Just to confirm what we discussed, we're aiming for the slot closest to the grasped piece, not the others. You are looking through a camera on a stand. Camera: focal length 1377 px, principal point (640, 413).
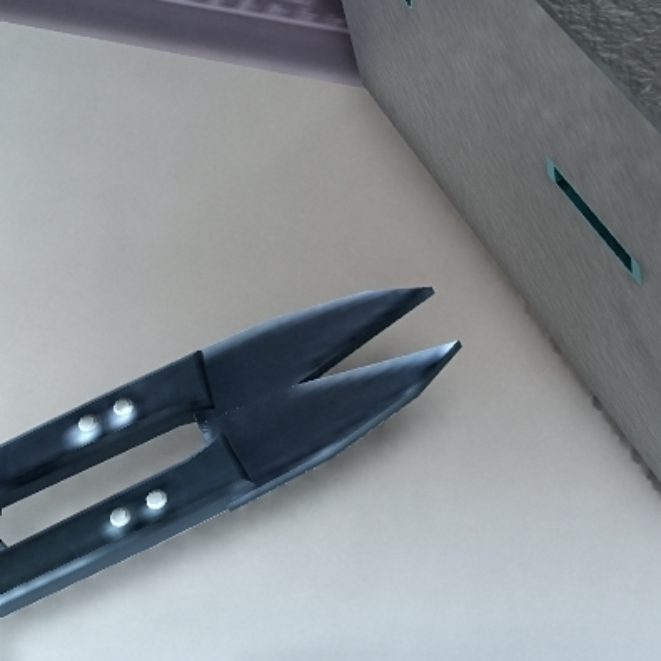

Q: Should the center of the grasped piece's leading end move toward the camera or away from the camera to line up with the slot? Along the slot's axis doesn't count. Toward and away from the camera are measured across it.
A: toward
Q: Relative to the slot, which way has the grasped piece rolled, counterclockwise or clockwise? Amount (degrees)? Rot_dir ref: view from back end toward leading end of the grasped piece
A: clockwise, 9°
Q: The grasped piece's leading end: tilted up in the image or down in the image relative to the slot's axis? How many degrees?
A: up, 2°
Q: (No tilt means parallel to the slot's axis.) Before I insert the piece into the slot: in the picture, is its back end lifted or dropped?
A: Dropped
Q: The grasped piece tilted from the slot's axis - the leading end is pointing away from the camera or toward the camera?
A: toward
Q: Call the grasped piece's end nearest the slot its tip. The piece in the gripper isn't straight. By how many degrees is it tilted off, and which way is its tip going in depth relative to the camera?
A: 10°, tip toward the camera
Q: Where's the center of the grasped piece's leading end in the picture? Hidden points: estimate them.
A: (447, 316)
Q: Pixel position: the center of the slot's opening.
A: (591, 218)
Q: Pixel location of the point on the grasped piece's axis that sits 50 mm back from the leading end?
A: (107, 480)
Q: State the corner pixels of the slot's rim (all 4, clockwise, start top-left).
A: (553, 165), (631, 257), (632, 274), (555, 182)
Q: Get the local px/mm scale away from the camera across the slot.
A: 2.3
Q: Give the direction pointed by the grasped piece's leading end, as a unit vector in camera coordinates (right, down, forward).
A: [0.89, -0.45, 0.11]
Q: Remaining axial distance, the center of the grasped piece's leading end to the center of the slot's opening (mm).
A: 22.3 mm
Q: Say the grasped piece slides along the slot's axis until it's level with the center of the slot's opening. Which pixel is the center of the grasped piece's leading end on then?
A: (588, 253)
